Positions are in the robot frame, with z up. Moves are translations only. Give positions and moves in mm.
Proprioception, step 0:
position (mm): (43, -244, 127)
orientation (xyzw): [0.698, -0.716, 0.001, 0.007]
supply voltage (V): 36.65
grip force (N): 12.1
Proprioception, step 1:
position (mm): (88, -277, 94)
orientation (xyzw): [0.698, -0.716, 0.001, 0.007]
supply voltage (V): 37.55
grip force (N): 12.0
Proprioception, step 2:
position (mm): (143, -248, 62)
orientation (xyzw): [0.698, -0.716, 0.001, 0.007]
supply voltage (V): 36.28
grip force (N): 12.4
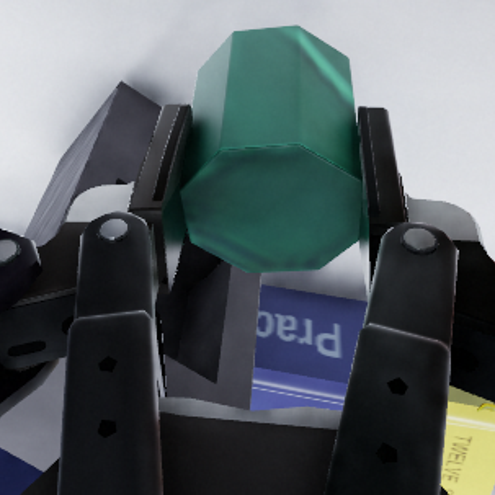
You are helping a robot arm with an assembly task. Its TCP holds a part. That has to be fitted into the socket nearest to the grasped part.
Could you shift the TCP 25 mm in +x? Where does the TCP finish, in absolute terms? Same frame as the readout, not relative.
(168, -248, 62)
